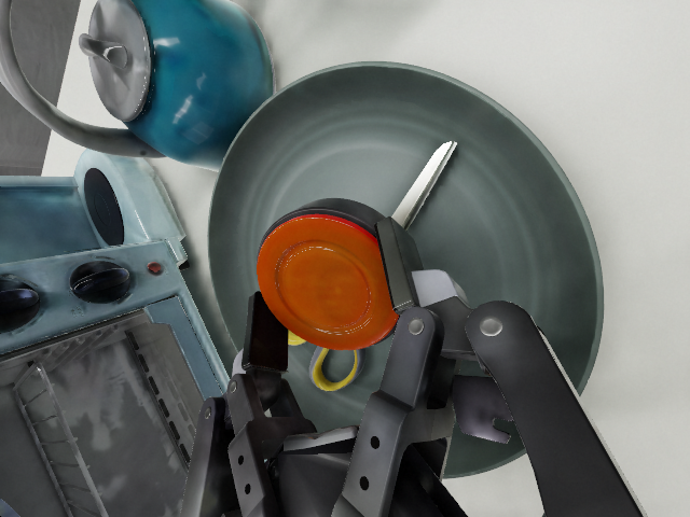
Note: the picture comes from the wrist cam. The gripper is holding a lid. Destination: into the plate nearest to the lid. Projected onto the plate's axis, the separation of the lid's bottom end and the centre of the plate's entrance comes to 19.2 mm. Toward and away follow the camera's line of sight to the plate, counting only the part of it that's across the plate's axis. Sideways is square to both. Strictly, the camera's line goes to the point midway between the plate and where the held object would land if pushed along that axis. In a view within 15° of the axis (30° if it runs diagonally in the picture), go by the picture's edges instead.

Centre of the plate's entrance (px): [334, 294]
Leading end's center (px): [340, 268]
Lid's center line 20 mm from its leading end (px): [326, 287]
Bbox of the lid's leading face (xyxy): [276, 197, 413, 326]
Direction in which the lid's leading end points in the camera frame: [0.30, -0.40, 0.87]
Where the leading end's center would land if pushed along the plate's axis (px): [357, 260]
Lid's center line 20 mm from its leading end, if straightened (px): [317, 279]
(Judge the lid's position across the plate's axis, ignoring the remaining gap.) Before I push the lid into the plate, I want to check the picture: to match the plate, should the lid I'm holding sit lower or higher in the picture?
lower
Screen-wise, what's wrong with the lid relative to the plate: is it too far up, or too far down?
It's too far up on the screen.
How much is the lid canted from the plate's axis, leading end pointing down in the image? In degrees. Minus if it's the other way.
-15
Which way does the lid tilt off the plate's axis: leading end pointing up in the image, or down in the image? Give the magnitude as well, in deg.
Up, 15 deg
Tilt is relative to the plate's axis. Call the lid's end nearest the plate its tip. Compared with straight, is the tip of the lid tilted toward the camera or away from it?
The tip is tilted 5° away from the camera.
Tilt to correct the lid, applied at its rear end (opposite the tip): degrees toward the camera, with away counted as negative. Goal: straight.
-5°
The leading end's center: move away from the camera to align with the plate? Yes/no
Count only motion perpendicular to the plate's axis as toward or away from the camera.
Yes
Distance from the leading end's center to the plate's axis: 28.8 mm
